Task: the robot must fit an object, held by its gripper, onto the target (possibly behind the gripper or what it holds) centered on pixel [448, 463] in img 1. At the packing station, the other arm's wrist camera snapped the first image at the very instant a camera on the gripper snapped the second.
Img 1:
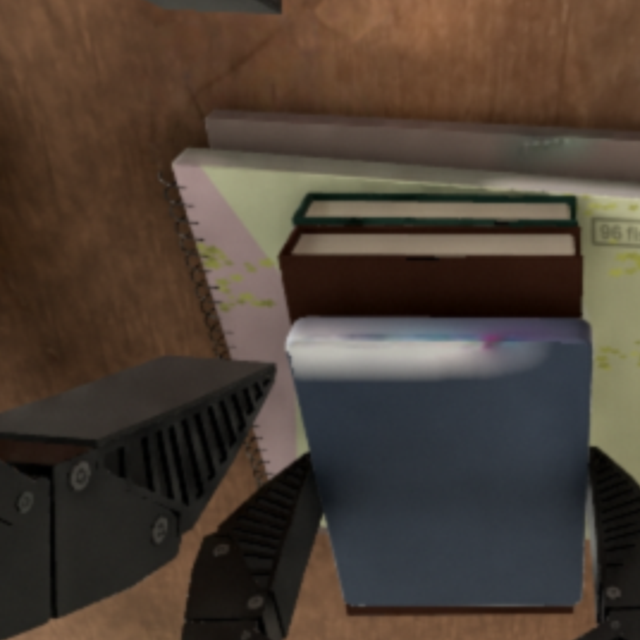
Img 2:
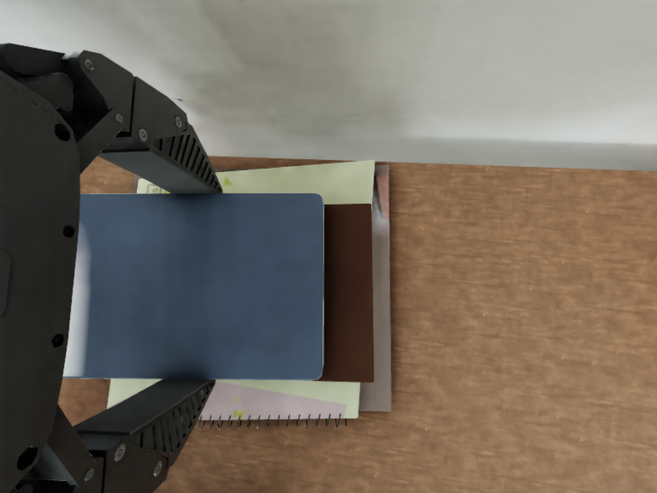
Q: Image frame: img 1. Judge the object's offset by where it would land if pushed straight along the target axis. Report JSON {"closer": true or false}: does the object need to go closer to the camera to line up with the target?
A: {"closer": false}
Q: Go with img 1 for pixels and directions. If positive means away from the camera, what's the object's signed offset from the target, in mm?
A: -7.5 mm
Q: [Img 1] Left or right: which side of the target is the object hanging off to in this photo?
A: right
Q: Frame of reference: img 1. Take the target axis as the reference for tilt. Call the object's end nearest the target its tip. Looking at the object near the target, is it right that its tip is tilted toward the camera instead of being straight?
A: Yes
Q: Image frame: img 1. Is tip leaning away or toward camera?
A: toward
